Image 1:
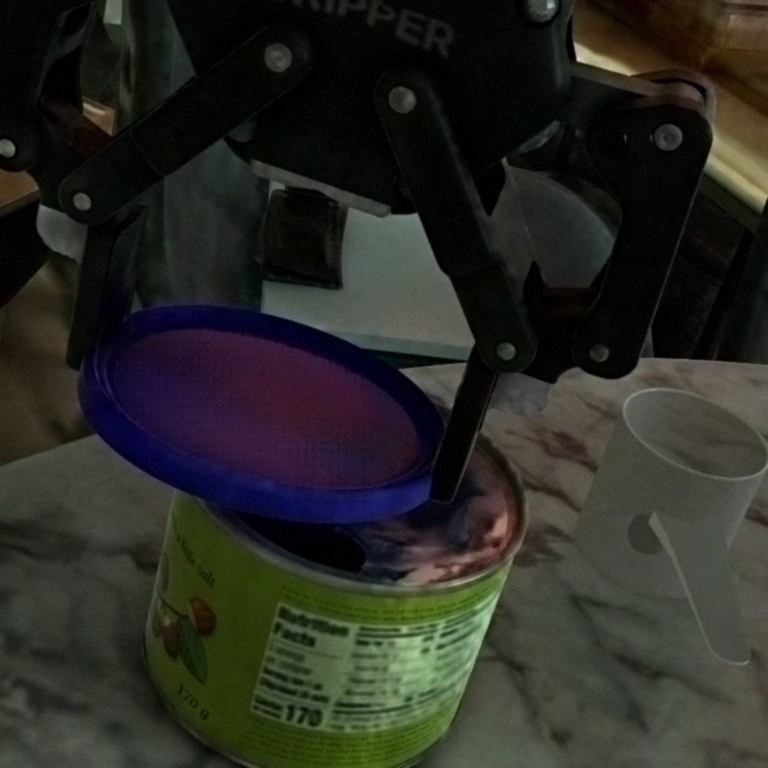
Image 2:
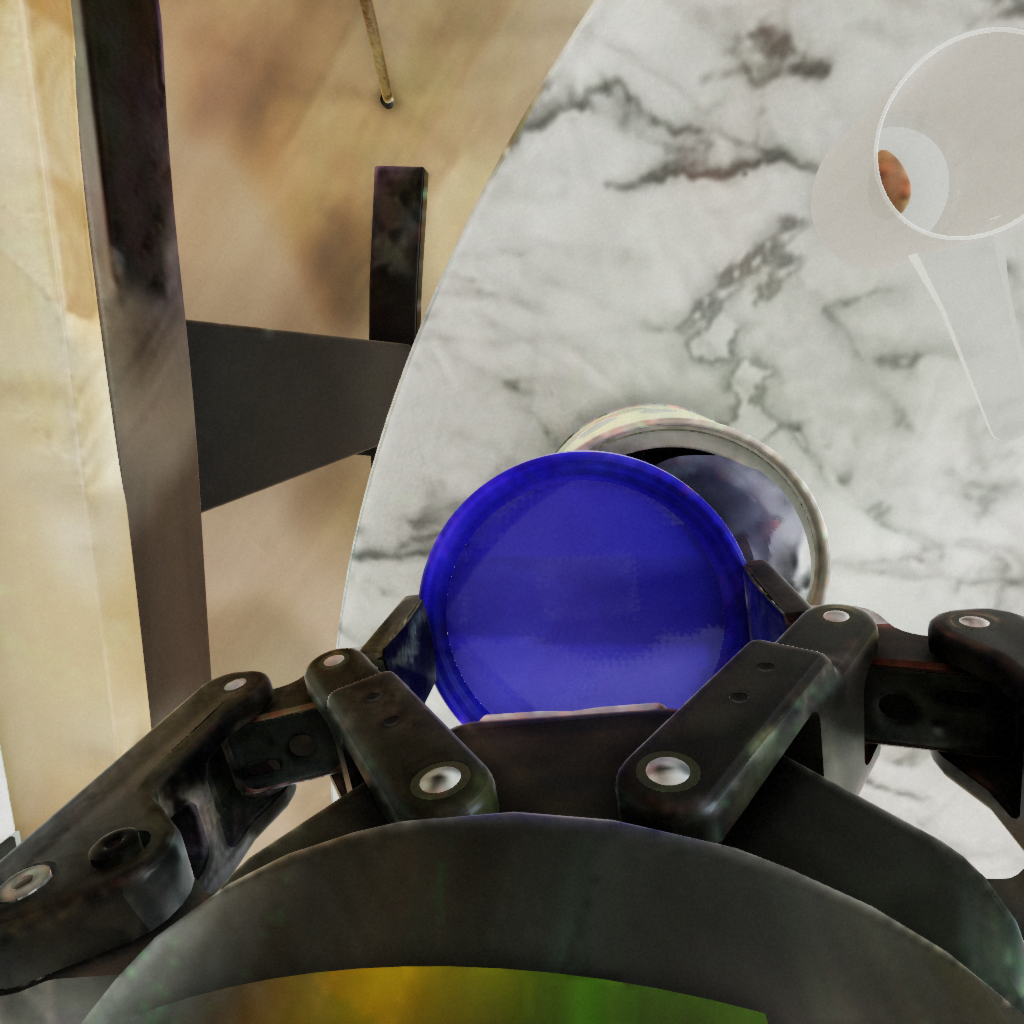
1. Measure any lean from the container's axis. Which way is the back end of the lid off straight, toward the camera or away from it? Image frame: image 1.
Away from the camera, by 7°.
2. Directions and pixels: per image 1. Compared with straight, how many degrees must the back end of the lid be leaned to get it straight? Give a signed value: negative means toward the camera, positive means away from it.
-7°
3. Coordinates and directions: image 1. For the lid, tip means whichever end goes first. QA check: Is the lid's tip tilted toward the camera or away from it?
The tip is tilted 7° toward the camera.
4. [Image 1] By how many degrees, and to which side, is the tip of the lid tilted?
2° to the left
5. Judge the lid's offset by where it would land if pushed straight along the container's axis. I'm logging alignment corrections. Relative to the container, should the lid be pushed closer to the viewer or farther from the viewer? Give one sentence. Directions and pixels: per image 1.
It should be pushed farther from the viewer.
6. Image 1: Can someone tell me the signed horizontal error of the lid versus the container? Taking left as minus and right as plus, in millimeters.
-24.2 mm
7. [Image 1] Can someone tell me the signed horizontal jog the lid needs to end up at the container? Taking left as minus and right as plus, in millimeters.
+24.2 mm
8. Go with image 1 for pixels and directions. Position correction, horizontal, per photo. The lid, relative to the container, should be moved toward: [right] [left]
Right
